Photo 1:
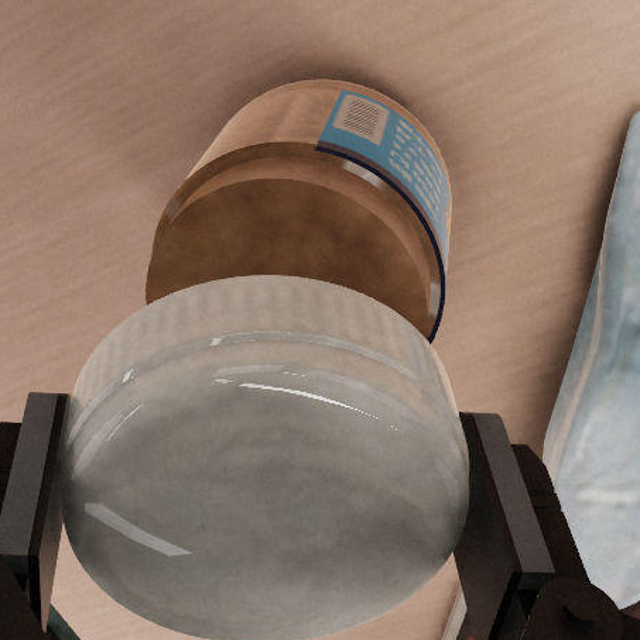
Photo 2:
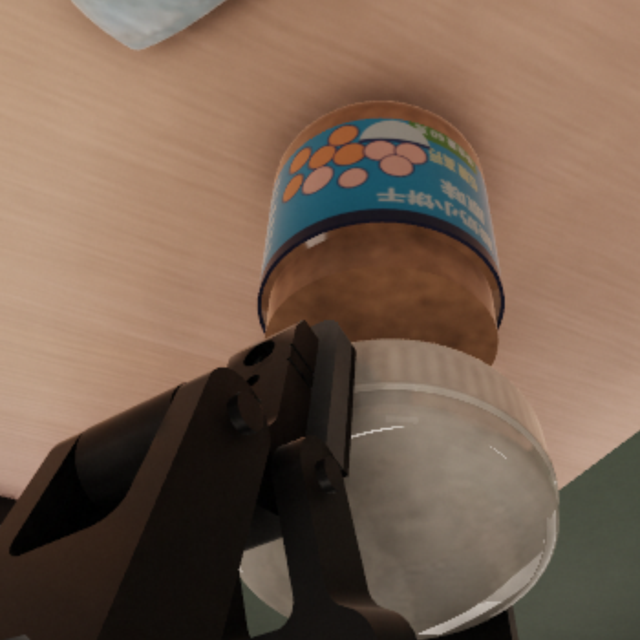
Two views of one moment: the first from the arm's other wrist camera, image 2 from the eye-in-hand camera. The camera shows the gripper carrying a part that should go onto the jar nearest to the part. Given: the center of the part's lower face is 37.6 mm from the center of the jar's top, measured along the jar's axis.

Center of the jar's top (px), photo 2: [380, 352]
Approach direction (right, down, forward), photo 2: [0.01, -0.79, 0.61]
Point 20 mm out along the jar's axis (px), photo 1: [264, 359]

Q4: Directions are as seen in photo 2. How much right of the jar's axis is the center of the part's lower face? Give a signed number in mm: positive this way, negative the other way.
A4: 1.2

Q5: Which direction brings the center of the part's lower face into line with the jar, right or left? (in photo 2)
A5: Left
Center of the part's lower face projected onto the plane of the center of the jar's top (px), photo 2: [384, 341]
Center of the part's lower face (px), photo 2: [387, 467]
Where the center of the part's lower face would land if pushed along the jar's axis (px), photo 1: [296, 327]
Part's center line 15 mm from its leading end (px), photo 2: [388, 516]
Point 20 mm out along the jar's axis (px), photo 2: [381, 414]

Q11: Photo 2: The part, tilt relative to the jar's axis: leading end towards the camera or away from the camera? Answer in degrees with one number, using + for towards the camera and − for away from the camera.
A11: -16

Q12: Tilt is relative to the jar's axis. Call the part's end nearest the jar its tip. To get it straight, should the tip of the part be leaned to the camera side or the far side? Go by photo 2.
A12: Lean it 16° to the camera side.
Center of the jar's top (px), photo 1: [282, 312]
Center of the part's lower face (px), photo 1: [262, 426]

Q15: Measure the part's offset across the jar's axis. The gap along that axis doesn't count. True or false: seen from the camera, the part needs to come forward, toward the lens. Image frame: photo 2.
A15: False

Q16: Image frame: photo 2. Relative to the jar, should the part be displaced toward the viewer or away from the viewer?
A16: Away from the viewer
